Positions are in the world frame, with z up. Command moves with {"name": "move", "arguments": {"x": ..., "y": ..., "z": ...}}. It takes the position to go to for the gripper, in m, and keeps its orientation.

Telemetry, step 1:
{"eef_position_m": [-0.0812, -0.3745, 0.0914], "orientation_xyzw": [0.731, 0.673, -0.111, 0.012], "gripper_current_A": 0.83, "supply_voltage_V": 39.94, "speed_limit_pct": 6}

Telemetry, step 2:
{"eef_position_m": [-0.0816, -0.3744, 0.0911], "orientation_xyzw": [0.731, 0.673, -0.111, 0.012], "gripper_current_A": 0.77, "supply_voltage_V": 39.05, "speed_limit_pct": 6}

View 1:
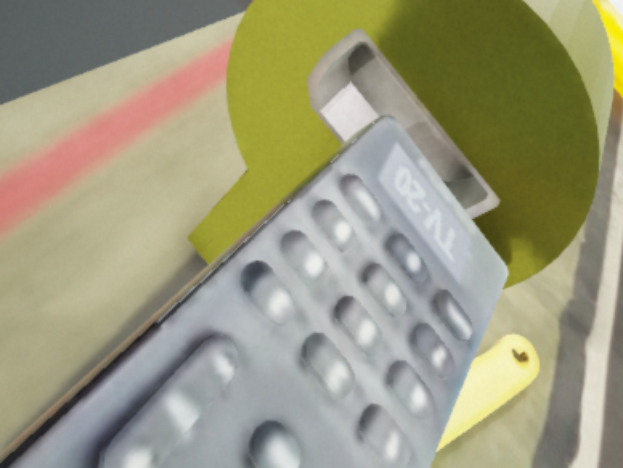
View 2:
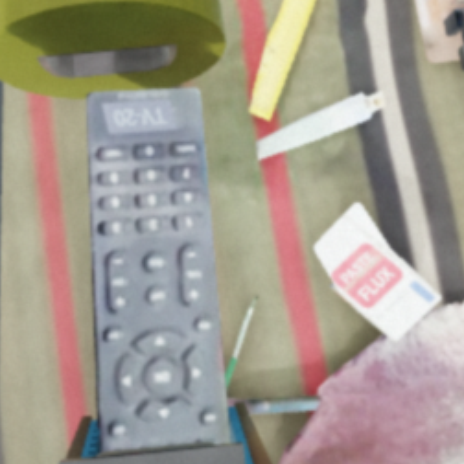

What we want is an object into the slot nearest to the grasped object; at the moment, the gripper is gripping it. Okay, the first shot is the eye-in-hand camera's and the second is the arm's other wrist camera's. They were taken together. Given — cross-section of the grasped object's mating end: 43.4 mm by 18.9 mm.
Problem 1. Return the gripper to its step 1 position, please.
{"name": "move", "arguments": {"x": -0.0812, "y": -0.3745, "z": 0.0914}}
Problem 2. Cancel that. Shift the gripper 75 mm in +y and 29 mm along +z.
{"name": "move", "arguments": {"x": -0.0816, "y": -0.2994, "z": 0.1201}}
